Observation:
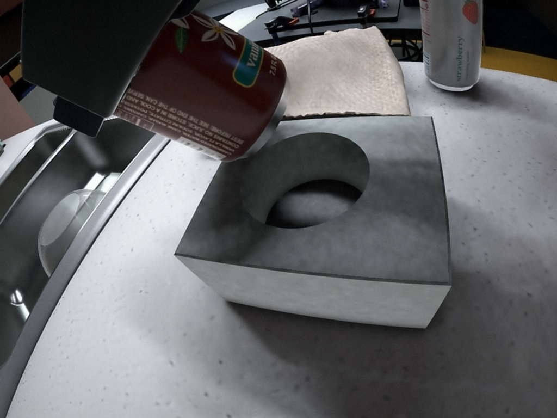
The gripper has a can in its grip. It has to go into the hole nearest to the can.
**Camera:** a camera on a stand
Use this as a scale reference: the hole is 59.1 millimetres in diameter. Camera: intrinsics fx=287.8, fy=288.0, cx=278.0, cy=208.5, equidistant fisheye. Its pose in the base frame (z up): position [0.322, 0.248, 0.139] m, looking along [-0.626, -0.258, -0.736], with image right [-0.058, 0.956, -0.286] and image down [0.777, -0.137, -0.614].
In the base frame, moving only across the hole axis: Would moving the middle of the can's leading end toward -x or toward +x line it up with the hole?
+x
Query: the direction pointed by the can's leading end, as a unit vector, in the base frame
[-0.14, 0.57, -0.81]
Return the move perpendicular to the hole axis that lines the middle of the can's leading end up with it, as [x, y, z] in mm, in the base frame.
[29.2, 17.0, 0.0]
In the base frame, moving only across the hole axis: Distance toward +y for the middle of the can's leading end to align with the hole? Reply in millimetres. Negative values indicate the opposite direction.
17
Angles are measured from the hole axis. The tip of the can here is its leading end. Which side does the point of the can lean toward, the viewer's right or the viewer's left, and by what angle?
The viewer's right, 36°
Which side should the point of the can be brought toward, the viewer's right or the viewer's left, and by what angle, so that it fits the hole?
The viewer's left, 36°
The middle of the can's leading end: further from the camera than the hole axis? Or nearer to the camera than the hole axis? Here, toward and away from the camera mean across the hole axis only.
further
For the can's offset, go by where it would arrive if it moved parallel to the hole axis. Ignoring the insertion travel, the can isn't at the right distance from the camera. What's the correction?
Bring it closer to the camera.
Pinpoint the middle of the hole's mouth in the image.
(302, 173)
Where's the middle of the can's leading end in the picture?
(261, 116)
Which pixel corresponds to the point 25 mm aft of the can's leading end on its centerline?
(218, 92)
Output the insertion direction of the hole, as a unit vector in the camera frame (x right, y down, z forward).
[0.29, 0.61, 0.74]
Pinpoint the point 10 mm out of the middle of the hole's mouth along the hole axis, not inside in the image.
(297, 156)
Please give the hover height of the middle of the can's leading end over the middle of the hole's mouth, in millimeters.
16
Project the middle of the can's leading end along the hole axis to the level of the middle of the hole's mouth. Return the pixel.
(271, 140)
